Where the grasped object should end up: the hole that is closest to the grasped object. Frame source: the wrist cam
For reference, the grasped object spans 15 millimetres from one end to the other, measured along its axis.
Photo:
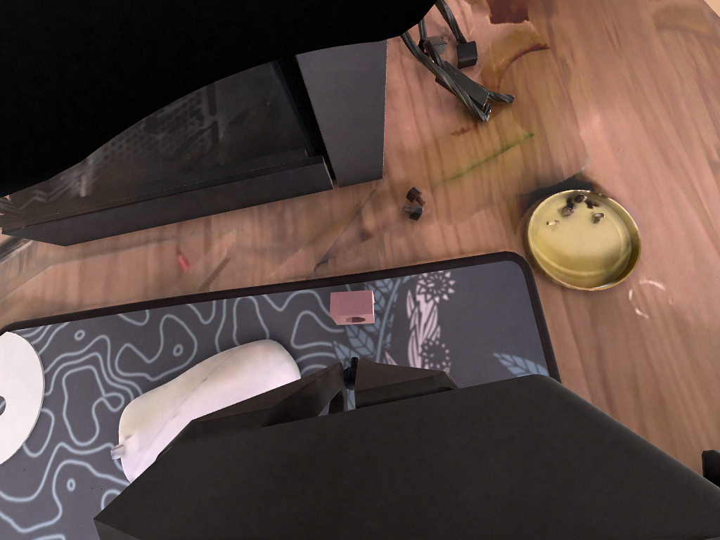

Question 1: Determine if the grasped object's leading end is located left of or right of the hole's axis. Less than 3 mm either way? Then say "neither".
neither
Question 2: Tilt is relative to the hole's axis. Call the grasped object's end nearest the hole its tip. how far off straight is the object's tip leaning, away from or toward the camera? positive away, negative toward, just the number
+24.3°
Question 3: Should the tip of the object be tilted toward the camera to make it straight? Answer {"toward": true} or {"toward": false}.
{"toward": true}
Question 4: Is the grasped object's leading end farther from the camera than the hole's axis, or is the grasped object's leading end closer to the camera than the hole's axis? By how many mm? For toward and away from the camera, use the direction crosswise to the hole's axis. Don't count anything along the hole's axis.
7.8 mm farther
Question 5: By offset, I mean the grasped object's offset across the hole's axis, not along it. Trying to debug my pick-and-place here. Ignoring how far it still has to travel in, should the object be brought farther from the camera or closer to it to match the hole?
Closer
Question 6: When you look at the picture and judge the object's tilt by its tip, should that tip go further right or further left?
The tip should go further left.
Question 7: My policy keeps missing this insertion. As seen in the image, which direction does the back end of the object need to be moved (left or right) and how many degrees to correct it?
Right, 3.8 degrees
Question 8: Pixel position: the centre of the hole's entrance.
(355, 319)
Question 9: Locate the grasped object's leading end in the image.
(354, 358)
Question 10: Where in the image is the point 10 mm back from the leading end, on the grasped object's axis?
(353, 377)
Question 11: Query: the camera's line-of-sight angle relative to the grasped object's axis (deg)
60.1
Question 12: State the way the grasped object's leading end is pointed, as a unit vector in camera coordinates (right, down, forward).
[0.03, -0.63, 0.78]
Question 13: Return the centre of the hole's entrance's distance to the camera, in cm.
12.5 cm
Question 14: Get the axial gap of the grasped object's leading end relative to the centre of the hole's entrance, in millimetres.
18.5
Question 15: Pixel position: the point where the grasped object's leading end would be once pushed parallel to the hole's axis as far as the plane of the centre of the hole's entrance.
(354, 323)
